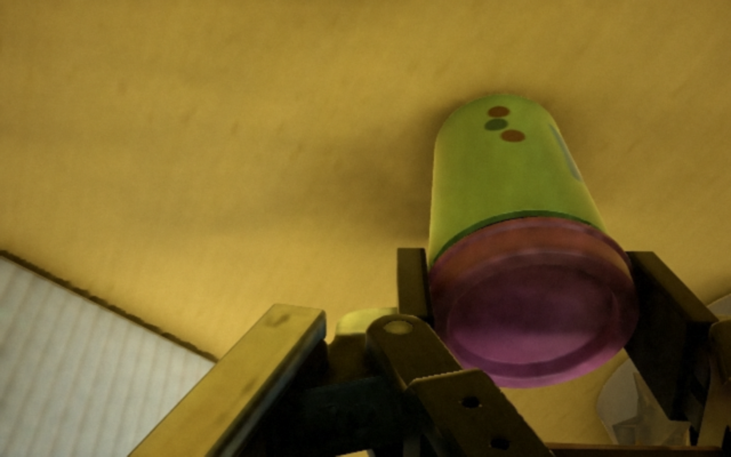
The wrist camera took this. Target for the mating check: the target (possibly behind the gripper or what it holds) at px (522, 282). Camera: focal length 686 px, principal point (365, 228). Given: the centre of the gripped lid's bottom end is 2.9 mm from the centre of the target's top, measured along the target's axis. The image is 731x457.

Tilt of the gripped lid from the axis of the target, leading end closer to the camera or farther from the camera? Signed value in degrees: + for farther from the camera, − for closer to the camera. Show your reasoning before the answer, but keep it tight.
If it were straight, the gripped lid would be seen about 49° from end-on
It's seen about 48° from end-on
Its rear end leans 49 - 48 = 1° closer to the camera, so its leading end points farther from the camera
Final answer: +1
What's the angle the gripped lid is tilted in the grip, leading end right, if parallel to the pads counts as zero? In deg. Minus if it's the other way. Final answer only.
-1
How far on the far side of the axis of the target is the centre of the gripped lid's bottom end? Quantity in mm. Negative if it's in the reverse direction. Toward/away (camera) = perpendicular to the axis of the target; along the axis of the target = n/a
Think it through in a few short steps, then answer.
Leading end at (525, 296), target at (522, 282)
Gap along the axis ≈ 2.9 mm
Pushed straight on, it lands at (523, 287)
Its miss has a component of 5.3 px farther from the camera
Scale that way ≈ 2.87 px/mm
Offset = 5.3 / 2.87 = 1.8 mm
Final answer: +1.8
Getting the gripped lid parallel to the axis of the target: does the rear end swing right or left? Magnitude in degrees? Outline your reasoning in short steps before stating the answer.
Leading end at (525, 296)
10 mm back along its center line: (532, 328)
If it were straight, that would be at (532, 329)
The difference has a component of 0.7 px right
At about 4.57 px/mm, that's 0.7 / 4.57 = 0.2 mm
Its rear end leans asin(0.2 / 10) = 1° that way, so its leading end points left
Final answer: left, 1 degree
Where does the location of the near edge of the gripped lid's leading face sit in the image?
(510, 219)
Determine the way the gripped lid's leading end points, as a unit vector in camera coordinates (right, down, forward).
[0.02, -0.65, 0.76]
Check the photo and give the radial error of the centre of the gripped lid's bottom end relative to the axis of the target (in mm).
1.8 mm
